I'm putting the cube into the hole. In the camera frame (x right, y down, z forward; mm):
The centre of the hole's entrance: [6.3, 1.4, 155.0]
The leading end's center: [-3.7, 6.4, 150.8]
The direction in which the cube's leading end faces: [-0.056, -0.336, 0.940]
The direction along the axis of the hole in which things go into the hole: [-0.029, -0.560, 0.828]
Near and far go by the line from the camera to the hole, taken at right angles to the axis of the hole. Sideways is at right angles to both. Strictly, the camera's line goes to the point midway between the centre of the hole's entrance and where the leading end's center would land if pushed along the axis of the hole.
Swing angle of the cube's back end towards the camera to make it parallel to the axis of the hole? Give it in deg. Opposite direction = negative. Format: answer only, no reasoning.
-14.3
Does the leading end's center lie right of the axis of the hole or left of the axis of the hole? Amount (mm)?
left, 10.3 mm
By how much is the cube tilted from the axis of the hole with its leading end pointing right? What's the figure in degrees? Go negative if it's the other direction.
-2.4
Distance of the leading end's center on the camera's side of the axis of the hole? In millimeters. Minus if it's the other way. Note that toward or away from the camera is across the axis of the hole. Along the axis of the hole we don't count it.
-1.2
